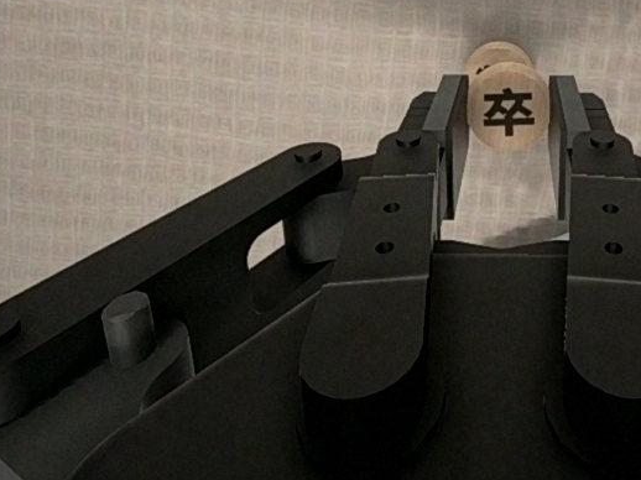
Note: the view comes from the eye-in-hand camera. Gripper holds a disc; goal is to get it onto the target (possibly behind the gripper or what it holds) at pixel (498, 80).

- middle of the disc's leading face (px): (509, 99)
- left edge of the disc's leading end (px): (468, 99)
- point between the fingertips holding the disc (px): (508, 117)
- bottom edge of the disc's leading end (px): (509, 138)
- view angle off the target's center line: 15°
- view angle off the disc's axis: 18°
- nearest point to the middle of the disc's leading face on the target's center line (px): (497, 107)
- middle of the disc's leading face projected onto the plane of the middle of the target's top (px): (508, 73)
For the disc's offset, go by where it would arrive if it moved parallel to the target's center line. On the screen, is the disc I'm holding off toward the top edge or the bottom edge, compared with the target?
top
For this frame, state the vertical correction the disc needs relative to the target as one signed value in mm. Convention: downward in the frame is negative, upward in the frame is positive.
-2 mm
